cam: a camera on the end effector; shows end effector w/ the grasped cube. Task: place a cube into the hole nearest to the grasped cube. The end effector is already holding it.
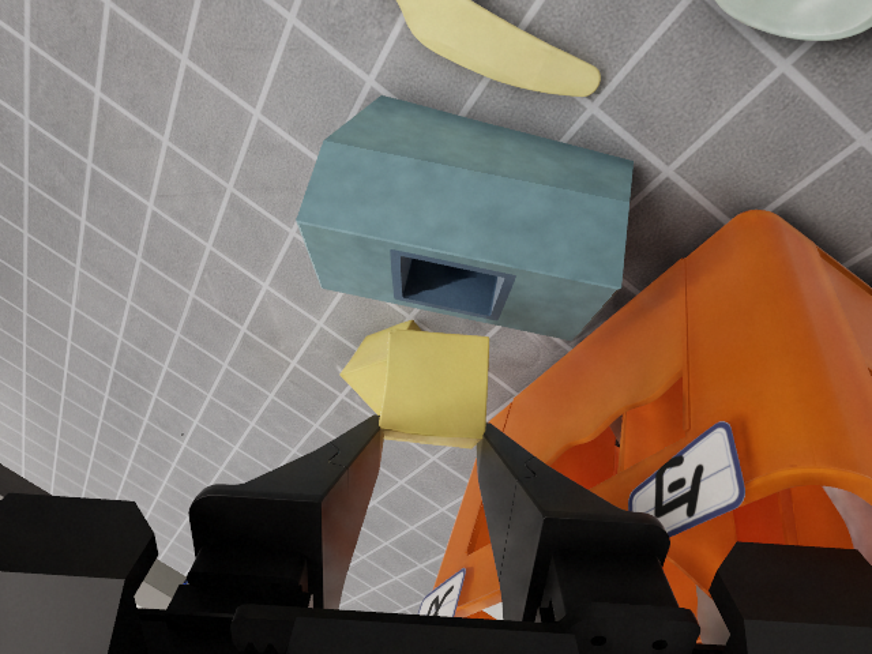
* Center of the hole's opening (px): (449, 288)
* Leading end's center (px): (436, 347)
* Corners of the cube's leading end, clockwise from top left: (388, 327), (490, 335), (476, 363), (389, 356)
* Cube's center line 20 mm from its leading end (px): (433, 400)
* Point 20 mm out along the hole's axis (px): (438, 338)
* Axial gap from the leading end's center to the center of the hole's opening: 20 mm
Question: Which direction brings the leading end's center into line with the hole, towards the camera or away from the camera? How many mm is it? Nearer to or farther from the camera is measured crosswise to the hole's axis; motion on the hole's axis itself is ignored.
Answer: 10 mm towards
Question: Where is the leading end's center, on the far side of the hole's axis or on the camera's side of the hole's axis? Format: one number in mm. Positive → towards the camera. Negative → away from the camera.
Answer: -10
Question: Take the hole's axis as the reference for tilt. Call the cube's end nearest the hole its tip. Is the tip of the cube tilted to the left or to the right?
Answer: The tip is tilted to the left.
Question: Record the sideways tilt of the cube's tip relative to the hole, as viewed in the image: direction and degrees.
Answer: Left, 8°
